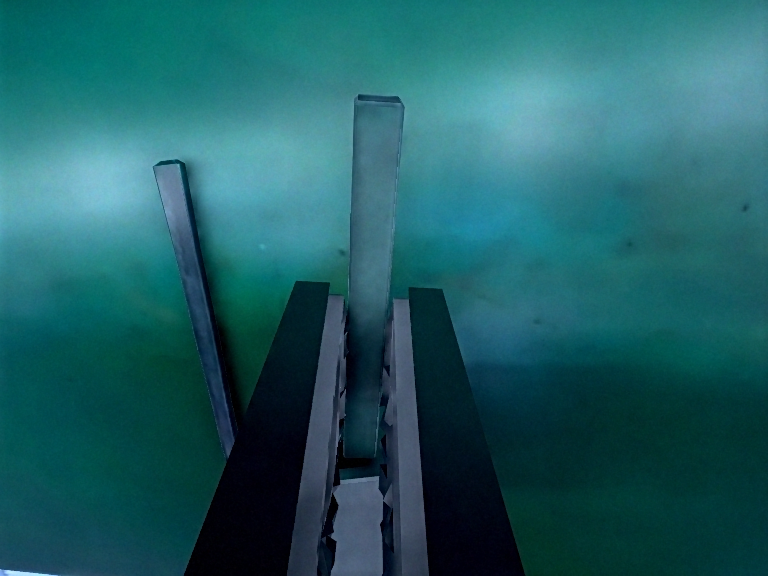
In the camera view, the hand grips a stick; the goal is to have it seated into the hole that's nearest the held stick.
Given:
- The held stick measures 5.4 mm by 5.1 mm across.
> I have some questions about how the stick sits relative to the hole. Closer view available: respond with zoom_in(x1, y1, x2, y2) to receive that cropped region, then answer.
zoom_in(240, 260, 500, 520)
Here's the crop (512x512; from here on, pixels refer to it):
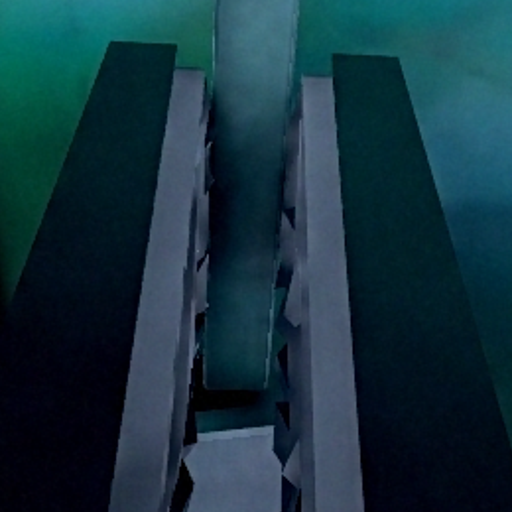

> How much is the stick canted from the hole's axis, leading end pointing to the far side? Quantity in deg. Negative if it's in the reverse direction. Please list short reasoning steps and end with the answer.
If it were straight, the stick would be seen about 56° from end-on
It's seen about 41° from end-on
Its back end leans 56 - 41 = 15° to the near side, so its leading end points to the far side
=> +15

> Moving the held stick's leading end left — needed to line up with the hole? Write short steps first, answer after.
Leading end at (235, 365), hole at (214, 380)
Gap along the axis ≈ 1.1 mm
Pushed straight in, it lands at (237, 377)
Its miss has a component of 23.0 px right
Scale that way ≈ 12.39 px/mm
Offset = 23.0 / 12.39 = 1.9 mm
=> yes

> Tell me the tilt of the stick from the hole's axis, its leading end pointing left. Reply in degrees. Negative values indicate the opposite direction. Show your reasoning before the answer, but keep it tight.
Leading end at (235, 365)
30 mm back along its center line: (253, 43)
If it were straight, that would be at (181, 6)
The difference has a component of 60.1 px right
At about 14.63 px/mm, that's 60.1 / 14.63 = 4.1 mm
Its back end leans asin(4.1 / 30) = 8° that way, so its leading end points left
=> +8

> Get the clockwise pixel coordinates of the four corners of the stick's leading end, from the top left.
(204, 339), (265, 340), (267, 393), (202, 392)

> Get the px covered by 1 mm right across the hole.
12.4

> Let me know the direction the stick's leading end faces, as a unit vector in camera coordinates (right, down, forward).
[-0.06, 0.86, 0.50]

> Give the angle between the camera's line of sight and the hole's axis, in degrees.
56

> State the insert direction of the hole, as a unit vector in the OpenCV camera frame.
[0.12, 0.96, 0.27]
